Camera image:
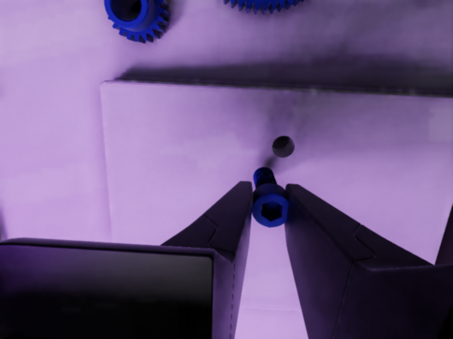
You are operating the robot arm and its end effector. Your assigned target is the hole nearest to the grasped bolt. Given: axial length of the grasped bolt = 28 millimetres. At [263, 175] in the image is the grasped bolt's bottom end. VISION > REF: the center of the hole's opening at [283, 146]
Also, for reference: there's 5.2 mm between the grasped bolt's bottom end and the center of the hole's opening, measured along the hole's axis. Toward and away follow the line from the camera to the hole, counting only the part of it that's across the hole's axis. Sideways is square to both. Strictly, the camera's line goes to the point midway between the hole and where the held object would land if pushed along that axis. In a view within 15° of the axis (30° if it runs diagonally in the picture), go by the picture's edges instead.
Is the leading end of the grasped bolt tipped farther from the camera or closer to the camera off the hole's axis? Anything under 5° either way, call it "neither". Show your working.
Leading end at [263, 175]
20 mm back along its center line: [266, 199]
If it were straight, that would be at [268, 194]
The difference has a component of 3.3 px farther from the camera
At about 2.67 px/mm, that's 3.3 / 2.67 = 1.2 mm
Its back end leans asin(1.2 / 20) = 3° that way, so its leading end points closer to the camera
So: neither

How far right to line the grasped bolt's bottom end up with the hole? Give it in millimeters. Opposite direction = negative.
+11.8

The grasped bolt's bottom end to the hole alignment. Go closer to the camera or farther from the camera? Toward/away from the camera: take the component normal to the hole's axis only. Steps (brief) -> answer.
Leading end at [263, 175], hole at [283, 146]
Gap along the axis ≈ 5.2 mm
Pushed straight in, it lands at [262, 171]
Its miss has a component of 15.8 px farther from the camera
Scale that way ≈ 2.29 px/mm
Offset = 15.8 / 2.29 = 6.9 mm
So: closer

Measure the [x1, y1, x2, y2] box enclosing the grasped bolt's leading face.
[253, 166, 273, 185]

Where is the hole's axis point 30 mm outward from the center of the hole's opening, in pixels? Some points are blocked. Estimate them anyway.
[296, 169]

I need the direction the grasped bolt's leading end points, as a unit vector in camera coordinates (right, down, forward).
[0.06, -0.38, 0.92]

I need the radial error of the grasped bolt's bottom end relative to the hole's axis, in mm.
13.7
